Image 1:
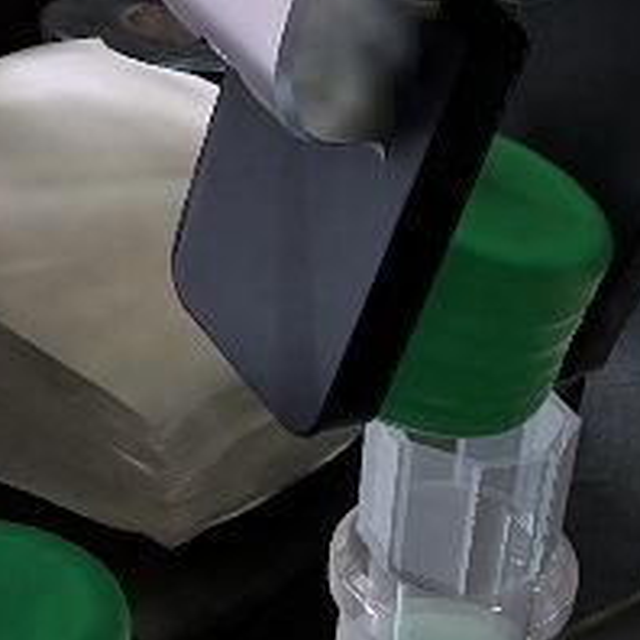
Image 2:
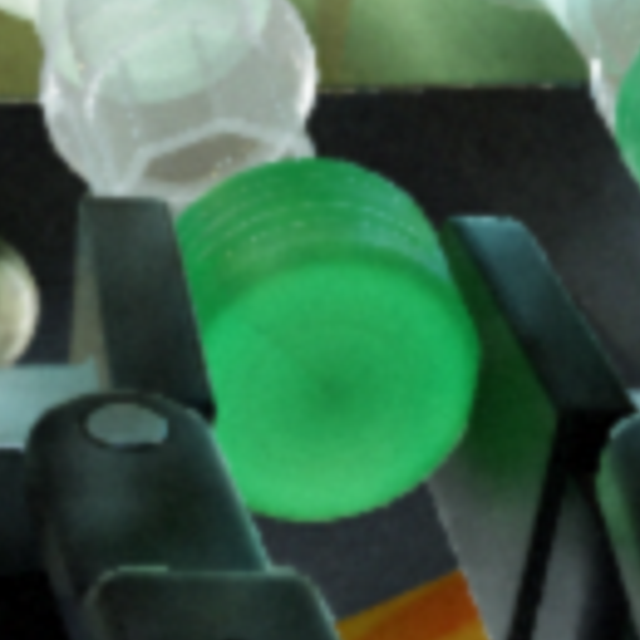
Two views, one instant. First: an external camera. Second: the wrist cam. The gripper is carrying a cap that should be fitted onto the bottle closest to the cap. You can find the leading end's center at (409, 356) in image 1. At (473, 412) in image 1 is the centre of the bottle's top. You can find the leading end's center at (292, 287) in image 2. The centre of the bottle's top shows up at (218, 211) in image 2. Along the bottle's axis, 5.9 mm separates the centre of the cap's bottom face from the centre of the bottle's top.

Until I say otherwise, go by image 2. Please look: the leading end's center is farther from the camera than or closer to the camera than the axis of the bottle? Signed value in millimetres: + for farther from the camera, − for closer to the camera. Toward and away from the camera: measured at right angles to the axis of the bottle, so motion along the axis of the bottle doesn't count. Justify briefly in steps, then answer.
Image 2: leading end at (292, 287), bottle at (218, 211)
Image 1: leading end at (409, 356), bottle at (473, 412)
Let g be the gap along the axis, d the offset away from image 2's camera, and s the offset to the right in image 2
s ≈ 4.1 mm
In image 2 it looks 7.9 mm out along the axis: 0.67 g + 0.75 d - 0.01 s = 7.9
In image 1 it looks -6.5 mm across the axis (right is positive): -0.94 d - 0.34 s = -6.5
Solving: g = 5.8 mm, d = 5.4 mm
Final answer: 5.4
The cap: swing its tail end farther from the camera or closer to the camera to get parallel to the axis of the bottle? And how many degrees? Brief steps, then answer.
Leading end at (292, 287)
10 mm back along its center line: (311, 344)
If it were straight, that would be at (319, 369)
The difference has a component of 22.9 px closer to the camera
At about 8.55 px/mm, that's 22.9 / 8.55 = 2.7 mm
Its tail end leans asin(2.7 / 10) = 16° that way, so its leading end points farther from the camera
Final answer: farther, 16°
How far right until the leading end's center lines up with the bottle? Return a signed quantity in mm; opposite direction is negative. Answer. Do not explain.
-4.1
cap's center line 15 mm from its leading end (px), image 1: (468, 215)
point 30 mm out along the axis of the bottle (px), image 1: (516, 92)
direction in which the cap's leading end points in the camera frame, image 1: [-0.33, 0.71, 0.62]
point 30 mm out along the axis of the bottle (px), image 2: (295, 468)
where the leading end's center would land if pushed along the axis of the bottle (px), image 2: (277, 241)
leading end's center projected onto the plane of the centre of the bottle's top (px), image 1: (403, 413)
